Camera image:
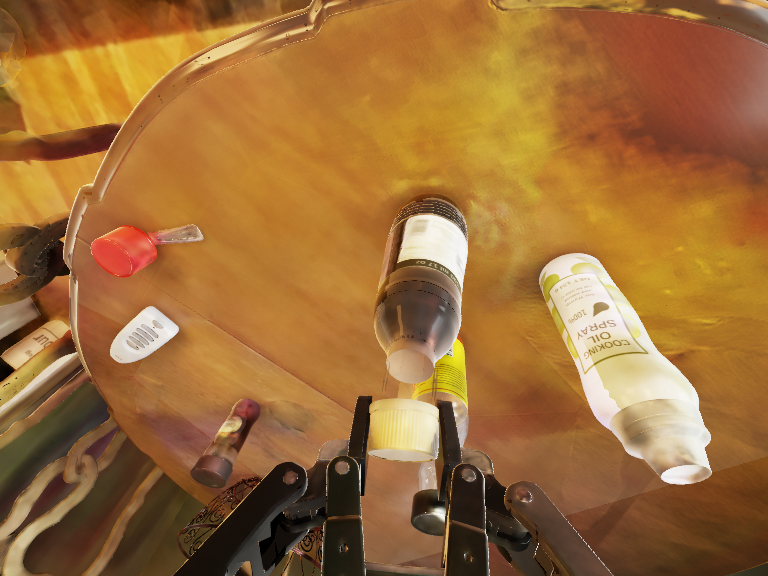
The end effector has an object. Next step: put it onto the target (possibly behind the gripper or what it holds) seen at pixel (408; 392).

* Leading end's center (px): (403, 409)
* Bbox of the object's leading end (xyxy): [369, 398, 438, 419]
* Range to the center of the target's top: 17.5 cm
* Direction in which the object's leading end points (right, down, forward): [0.08, -0.82, 0.57]
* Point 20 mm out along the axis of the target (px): (404, 427)
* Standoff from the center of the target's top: 8.2 mm
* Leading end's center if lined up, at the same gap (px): (407, 405)
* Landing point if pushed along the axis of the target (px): (405, 396)

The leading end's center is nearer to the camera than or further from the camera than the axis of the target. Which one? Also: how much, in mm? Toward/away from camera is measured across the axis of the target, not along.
Further, 3.2 mm

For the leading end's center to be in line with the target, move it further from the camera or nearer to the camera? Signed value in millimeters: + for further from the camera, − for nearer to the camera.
-3.2

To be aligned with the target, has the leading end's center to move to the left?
No

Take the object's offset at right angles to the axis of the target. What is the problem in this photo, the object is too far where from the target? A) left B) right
A

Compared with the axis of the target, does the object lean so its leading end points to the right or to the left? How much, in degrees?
Left, 5°

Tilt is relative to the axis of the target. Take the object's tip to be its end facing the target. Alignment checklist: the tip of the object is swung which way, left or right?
left

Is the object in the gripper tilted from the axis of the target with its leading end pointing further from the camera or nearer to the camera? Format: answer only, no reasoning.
Nearer

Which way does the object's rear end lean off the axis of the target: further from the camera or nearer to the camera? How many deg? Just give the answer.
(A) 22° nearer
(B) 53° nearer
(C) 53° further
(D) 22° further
D
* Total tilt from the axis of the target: 22°
